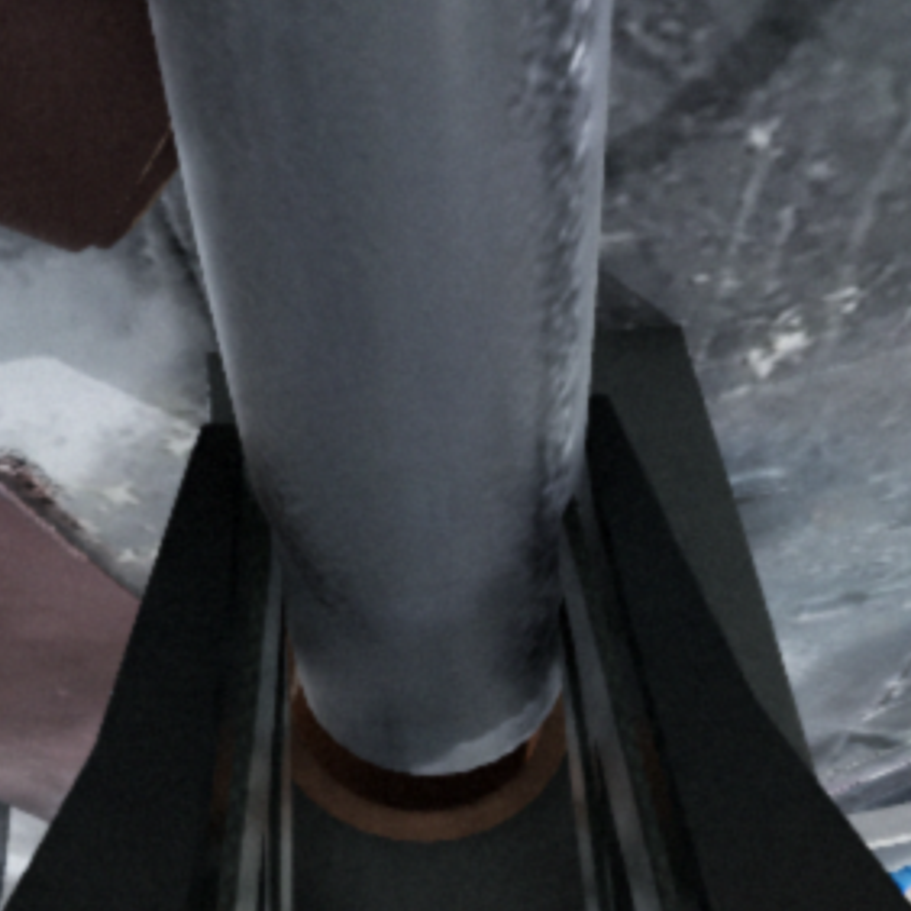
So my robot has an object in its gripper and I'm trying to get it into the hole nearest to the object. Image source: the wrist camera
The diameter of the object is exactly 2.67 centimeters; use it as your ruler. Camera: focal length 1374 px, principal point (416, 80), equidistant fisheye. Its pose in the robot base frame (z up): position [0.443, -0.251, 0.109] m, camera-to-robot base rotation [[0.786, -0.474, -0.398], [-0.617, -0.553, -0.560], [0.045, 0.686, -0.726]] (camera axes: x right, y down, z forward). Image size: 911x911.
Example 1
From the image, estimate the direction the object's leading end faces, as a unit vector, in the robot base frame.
[-0.58, -0.81, 0.09]
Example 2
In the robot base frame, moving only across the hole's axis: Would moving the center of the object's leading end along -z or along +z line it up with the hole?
-z
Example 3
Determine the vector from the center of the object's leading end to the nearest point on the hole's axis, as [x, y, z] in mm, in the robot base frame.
[0.3, -0.3, -1.9]
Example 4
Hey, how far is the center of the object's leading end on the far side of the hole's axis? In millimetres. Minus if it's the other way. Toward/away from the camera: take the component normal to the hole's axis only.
-1.9
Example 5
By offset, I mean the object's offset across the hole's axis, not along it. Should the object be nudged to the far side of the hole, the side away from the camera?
Yes
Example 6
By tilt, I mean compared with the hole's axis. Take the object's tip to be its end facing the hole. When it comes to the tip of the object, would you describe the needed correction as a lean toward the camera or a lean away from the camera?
Away
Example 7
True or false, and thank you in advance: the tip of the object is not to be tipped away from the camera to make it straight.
False
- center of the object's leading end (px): (432, 656)
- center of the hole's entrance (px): (419, 693)
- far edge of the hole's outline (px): (449, 586)
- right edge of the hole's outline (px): (543, 724)
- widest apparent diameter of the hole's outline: 254 px
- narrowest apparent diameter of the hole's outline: 228 px
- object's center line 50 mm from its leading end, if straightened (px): (506, 383)
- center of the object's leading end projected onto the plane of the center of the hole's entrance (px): (417, 709)
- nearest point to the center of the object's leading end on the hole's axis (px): (434, 639)
